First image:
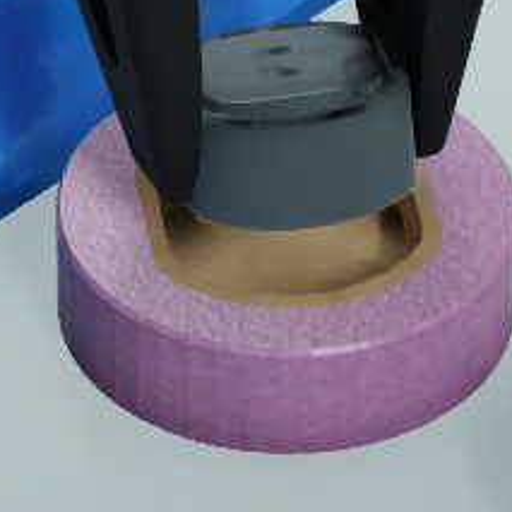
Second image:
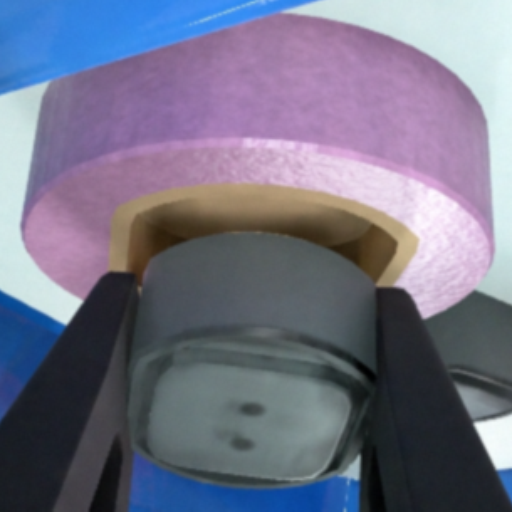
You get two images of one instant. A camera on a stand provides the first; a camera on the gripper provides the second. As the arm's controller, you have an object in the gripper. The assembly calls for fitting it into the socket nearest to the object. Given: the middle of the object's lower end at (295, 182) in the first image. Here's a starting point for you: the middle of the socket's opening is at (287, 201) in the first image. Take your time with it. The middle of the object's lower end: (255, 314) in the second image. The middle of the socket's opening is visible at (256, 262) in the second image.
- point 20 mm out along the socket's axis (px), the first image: (288, 52)
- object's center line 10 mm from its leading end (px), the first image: (287, 94)
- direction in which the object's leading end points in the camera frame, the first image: [0.10, 0.92, 0.37]
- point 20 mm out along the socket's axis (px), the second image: (246, 451)
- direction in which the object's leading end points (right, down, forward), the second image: [0.05, -0.72, 0.69]
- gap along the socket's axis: 4.7 mm
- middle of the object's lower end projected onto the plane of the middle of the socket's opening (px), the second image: (257, 272)
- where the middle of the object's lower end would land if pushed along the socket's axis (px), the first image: (295, 217)
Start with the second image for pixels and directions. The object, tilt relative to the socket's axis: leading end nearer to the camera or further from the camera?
further
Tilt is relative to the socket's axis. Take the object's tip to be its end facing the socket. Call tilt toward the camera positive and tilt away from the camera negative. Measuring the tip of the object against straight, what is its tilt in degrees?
-17°
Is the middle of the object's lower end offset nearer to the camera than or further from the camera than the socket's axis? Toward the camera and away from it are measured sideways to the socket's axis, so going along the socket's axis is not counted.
further
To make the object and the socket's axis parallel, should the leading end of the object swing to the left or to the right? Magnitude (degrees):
left, 1°
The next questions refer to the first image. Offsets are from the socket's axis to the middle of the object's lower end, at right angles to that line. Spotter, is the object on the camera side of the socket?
Yes
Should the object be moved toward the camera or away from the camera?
away from the camera
